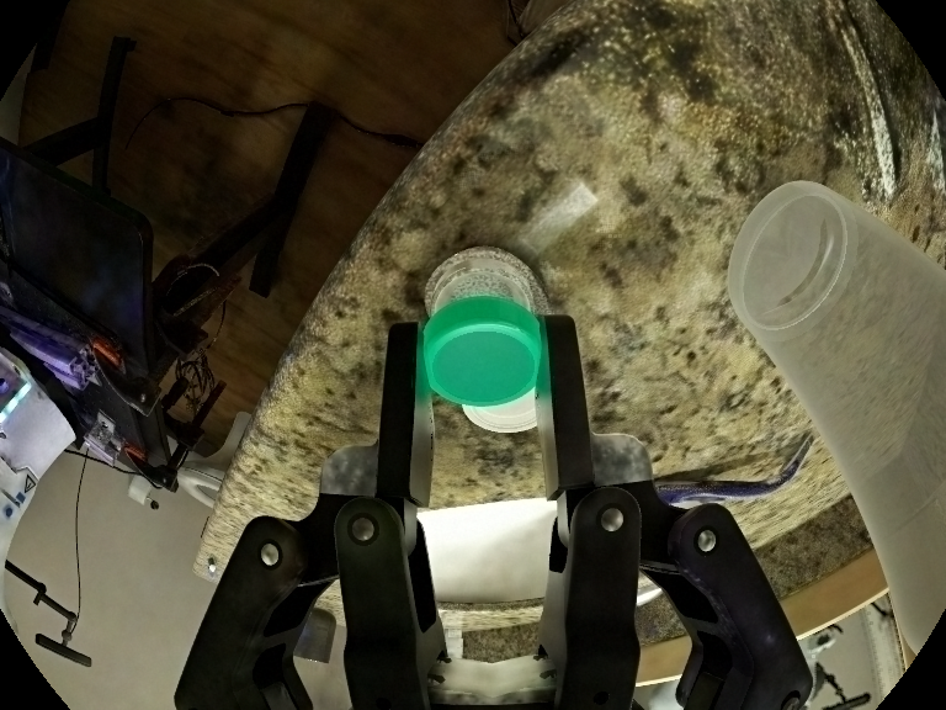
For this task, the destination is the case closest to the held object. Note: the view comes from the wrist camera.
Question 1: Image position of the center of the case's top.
(482, 314)
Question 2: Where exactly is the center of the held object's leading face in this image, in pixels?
(482, 345)
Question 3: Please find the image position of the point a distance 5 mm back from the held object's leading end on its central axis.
(483, 359)
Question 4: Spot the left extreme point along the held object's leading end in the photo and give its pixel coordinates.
(421, 346)
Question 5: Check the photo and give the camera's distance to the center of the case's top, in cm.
9.8 cm
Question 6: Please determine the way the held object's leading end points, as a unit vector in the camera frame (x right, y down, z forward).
[0.00, -0.70, 0.71]
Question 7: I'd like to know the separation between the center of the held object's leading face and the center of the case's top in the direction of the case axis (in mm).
7.9 mm
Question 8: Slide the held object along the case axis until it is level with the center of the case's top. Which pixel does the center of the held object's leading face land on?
(482, 326)
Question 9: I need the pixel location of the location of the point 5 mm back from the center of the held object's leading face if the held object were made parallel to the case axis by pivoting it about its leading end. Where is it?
(483, 358)
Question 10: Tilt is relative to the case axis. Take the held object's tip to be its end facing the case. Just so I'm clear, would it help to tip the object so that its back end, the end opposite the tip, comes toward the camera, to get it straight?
Yes
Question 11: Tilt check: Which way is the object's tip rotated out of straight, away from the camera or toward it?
The tip is rotated 4° toward the camera.
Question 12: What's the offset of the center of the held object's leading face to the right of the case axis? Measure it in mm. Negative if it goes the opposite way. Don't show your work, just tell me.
0.0
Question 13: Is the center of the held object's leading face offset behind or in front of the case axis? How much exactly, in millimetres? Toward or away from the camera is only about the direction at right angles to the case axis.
behind, 4.1 mm
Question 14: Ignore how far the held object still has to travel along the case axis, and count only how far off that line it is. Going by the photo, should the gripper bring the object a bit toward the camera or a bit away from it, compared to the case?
A bit toward the camera, 4.1 mm.
